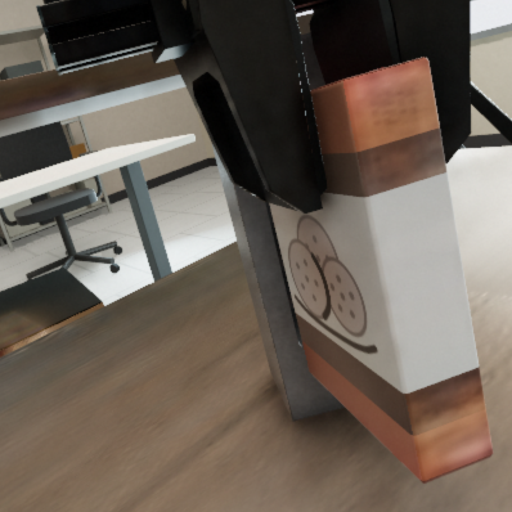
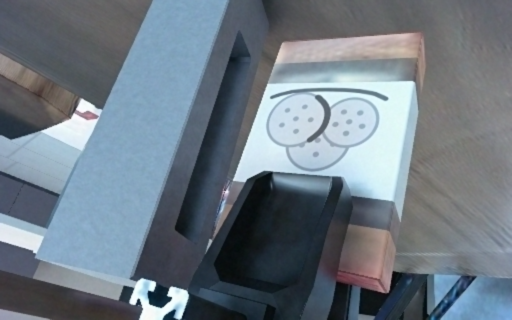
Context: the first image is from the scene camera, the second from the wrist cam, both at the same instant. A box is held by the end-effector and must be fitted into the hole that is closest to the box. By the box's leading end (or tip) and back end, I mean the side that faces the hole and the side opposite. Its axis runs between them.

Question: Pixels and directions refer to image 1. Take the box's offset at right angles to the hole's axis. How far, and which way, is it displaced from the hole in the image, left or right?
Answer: 3 mm left
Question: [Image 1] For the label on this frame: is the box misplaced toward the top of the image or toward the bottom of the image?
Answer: Top
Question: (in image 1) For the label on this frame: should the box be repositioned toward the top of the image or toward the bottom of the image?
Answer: Bottom
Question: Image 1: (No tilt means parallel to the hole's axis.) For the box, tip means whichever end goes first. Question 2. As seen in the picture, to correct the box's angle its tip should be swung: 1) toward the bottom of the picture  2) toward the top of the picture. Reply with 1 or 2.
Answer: 2
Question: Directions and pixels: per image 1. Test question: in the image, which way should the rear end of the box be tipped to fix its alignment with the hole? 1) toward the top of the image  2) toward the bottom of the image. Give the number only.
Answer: 2
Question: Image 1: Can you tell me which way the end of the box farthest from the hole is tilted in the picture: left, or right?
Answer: Right
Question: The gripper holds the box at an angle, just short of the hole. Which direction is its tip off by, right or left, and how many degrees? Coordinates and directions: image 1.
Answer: Left, 7 degrees
